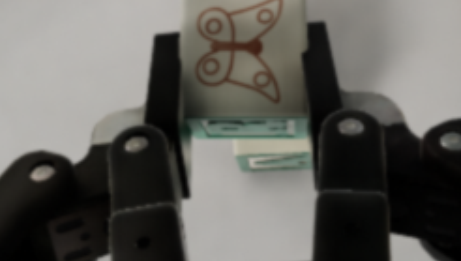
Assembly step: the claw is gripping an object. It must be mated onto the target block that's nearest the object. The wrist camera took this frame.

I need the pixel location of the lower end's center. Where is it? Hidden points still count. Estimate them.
(249, 82)

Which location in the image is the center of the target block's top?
(279, 104)

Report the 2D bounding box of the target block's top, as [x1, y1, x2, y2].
[229, 53, 333, 156]

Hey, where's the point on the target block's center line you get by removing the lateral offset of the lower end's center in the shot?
(276, 71)

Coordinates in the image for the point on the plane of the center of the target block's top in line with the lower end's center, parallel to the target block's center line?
(257, 113)

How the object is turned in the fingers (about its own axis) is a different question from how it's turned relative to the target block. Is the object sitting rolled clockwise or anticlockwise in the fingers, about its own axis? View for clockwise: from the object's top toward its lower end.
clockwise

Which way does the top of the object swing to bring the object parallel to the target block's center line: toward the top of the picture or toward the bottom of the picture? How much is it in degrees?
up, 2°

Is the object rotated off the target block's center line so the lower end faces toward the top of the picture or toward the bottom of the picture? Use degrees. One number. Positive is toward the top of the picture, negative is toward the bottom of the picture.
2

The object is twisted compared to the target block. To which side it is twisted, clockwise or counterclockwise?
Clockwise

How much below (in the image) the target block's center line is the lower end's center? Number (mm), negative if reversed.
2.6

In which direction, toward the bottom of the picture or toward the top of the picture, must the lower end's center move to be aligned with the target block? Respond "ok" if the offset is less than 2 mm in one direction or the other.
up
